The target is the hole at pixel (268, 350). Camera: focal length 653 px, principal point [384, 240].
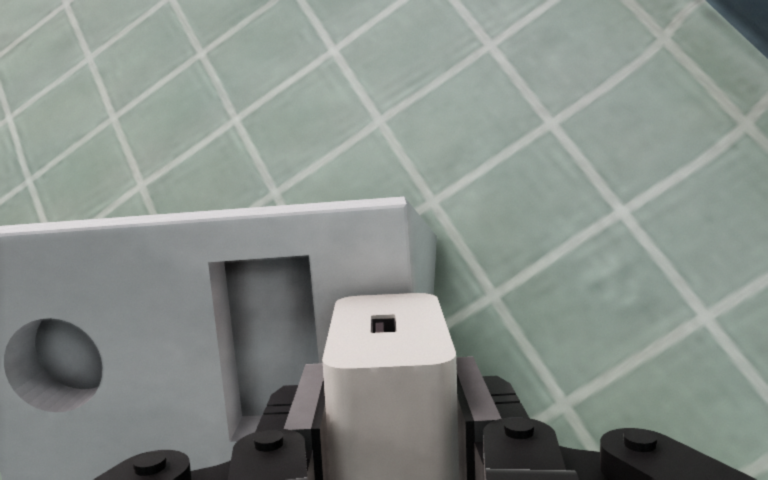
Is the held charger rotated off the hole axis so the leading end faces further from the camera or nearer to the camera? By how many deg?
Nearer, 1 degree

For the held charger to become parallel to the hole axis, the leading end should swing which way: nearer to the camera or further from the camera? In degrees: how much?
Further, 1 degree

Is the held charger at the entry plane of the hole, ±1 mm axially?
Yes

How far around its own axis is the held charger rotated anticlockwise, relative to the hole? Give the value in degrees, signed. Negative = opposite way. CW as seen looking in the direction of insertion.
-2

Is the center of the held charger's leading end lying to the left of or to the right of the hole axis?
Right

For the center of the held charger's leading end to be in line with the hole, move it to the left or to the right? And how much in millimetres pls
Left, 33 mm
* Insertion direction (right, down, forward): [0.00, -0.17, 0.99]
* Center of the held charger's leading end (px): [390, 384]

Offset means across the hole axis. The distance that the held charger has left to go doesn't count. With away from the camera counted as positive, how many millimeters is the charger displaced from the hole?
1 mm
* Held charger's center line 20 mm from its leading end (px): [391, 417]
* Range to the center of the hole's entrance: 17.7 cm
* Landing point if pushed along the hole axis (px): [390, 382]
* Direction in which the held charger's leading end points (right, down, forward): [-0.01, -0.18, 0.98]

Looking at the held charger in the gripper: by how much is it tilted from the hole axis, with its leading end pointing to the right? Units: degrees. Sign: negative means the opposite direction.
-1
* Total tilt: 1 degree
